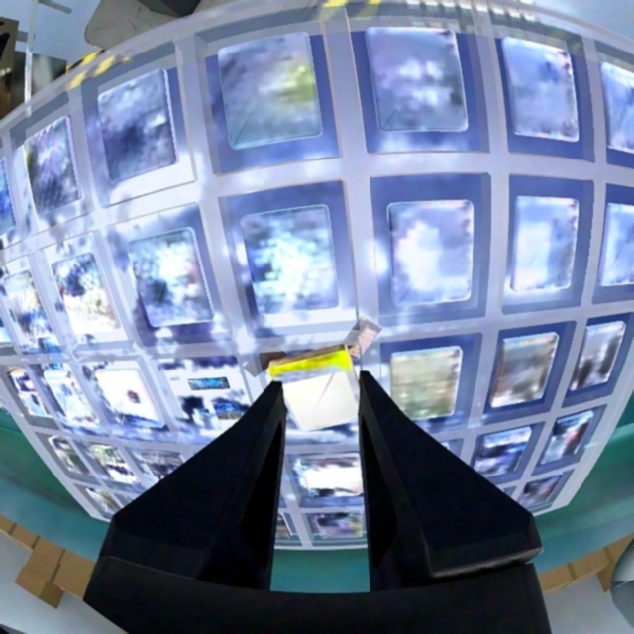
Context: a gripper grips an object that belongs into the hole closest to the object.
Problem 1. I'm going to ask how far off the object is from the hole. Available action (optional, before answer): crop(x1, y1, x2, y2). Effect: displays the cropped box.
crop(150, 220, 430, 500)
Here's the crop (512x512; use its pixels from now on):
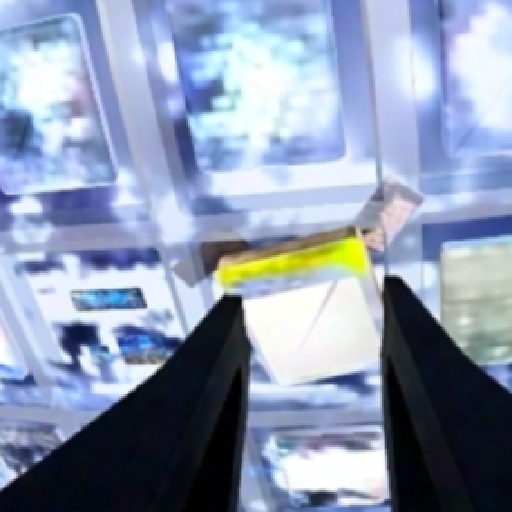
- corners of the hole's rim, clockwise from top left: (187, 243), (386, 227), (396, 403), (235, 412)

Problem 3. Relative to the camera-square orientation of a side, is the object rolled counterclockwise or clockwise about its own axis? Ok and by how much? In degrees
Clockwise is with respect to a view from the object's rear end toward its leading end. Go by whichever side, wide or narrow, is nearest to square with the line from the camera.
counterclockwise, 19 deg
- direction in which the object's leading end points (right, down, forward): [0.03, -0.50, 0.87]
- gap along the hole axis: 1 mm

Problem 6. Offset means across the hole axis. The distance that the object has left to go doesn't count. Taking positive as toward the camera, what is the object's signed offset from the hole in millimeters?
+9 mm

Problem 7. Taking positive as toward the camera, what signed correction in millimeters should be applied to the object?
-9 mm

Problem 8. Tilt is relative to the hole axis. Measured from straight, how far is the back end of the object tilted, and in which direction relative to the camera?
3°, away from the camera

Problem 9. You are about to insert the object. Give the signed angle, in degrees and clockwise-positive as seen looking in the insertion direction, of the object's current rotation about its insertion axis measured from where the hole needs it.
-11°

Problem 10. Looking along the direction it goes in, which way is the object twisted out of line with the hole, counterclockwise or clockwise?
It's twisted 11° counterclockwise out of line.
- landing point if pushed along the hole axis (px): (313, 300)

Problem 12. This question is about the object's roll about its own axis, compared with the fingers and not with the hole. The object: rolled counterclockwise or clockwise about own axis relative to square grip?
counterclockwise
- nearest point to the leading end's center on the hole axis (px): (300, 338)
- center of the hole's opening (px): (301, 333)
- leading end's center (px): (313, 304)
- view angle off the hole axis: 41 deg
